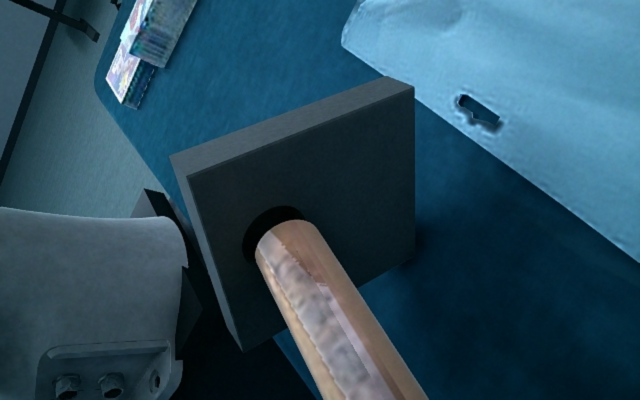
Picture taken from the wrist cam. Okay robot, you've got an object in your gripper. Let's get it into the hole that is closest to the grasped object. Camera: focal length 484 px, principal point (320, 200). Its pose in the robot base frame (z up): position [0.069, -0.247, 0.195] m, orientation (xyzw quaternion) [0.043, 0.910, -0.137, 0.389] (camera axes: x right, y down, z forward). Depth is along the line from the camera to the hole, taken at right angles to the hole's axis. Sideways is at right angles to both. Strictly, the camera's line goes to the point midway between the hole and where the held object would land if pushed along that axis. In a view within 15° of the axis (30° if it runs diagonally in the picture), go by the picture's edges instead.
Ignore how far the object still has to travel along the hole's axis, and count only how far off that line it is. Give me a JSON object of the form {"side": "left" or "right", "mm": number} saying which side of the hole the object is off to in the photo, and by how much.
{"side": "right", "mm": 1.4}
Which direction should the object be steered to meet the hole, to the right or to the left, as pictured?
It should be steered to the left.
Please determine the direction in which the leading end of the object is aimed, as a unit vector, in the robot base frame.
[0.65, -0.76, 0.00]
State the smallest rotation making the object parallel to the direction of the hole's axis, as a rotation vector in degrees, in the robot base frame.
[0, 0, 12]
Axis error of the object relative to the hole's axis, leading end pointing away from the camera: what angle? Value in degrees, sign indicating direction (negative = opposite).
-6
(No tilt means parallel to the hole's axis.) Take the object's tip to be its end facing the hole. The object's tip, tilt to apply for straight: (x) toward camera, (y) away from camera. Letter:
y
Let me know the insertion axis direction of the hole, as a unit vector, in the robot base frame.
[0.80, -0.61, 0.00]
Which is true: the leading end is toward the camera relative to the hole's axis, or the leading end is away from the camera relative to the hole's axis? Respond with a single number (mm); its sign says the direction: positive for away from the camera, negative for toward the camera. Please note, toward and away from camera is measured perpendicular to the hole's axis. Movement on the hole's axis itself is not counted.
1.9
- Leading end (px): (285, 242)
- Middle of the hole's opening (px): (275, 238)
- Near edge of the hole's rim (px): (256, 217)
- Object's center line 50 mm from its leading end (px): (348, 353)
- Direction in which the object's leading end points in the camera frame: [-0.43, -0.61, 0.67]
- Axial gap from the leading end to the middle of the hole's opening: 3.5 mm
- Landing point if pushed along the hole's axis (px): (280, 238)
